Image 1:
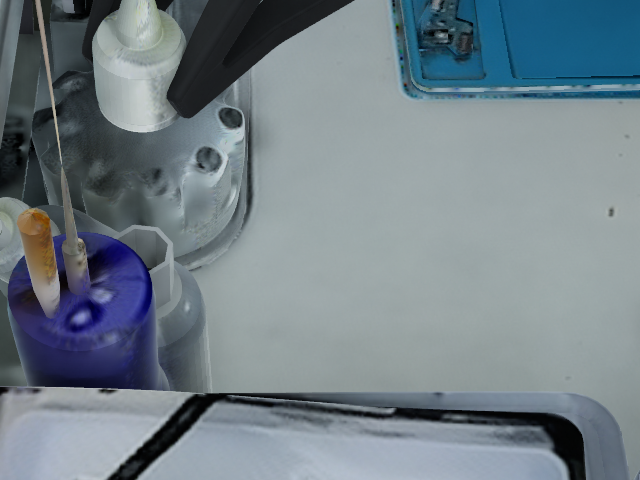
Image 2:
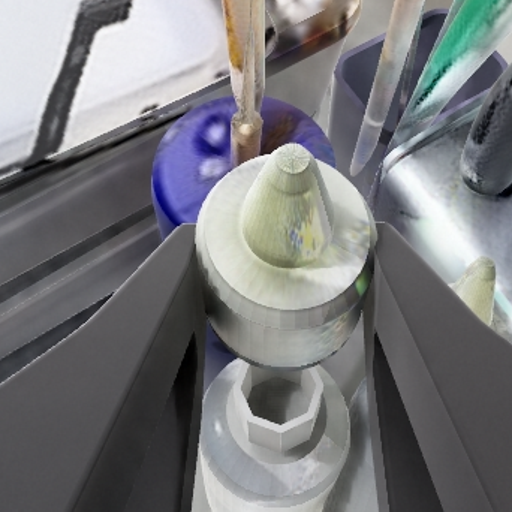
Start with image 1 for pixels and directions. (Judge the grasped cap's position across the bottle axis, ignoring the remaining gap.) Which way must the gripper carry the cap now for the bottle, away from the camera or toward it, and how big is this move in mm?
Toward the camera, 2.9 mm.

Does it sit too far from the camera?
Yes.

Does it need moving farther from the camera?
No.

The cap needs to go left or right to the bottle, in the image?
Left

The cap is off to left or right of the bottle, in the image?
Right

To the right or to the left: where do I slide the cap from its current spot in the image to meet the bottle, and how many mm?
To the left, 2.3 mm
